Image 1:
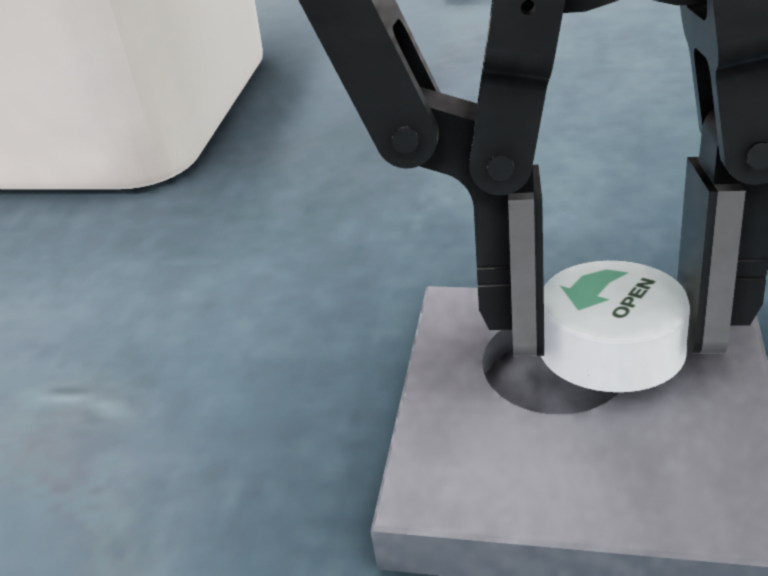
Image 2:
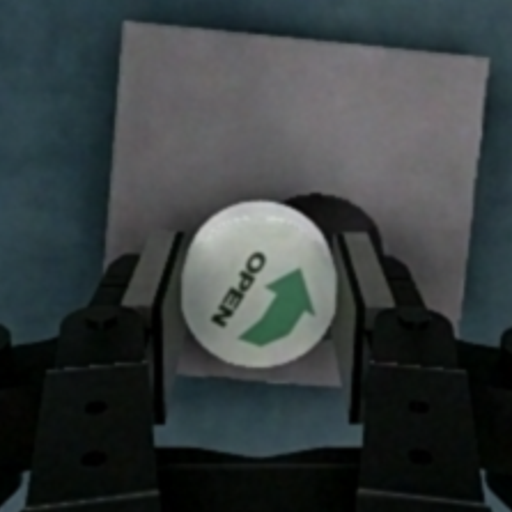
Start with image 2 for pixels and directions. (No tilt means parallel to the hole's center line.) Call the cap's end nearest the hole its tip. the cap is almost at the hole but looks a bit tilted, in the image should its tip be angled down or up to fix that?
its tip should be angled down.

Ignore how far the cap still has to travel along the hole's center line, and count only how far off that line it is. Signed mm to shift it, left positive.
-12 mm

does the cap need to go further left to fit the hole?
no
